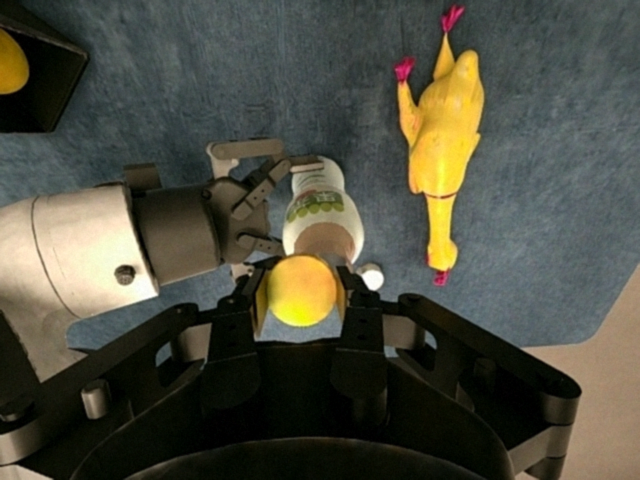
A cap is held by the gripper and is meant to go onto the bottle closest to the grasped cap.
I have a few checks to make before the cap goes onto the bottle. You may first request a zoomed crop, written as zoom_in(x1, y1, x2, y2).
zoom_in(210, 190, 390, 370)
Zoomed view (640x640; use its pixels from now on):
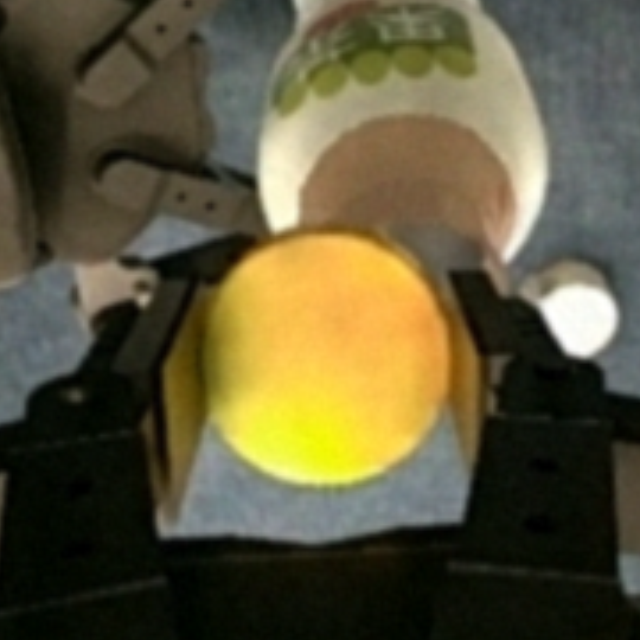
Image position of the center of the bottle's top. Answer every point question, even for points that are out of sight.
(415, 296)
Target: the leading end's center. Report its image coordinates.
(327, 337)
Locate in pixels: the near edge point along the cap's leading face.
(318, 220)
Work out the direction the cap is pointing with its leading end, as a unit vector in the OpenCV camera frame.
[-0.05, -0.03, 1.00]
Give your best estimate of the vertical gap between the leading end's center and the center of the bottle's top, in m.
0.010 m
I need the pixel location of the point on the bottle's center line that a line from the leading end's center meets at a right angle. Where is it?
(420, 330)
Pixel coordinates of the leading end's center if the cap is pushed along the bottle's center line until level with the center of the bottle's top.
(327, 303)
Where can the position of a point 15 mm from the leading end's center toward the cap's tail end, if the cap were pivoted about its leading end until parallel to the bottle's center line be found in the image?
(327, 397)
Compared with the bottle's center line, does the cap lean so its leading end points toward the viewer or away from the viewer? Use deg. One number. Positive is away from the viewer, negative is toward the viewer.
25.9
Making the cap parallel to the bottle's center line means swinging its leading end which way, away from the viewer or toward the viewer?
Toward
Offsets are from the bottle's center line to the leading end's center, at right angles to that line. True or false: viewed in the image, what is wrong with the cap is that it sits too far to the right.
False
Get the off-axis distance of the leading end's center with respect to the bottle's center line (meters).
0.016 m
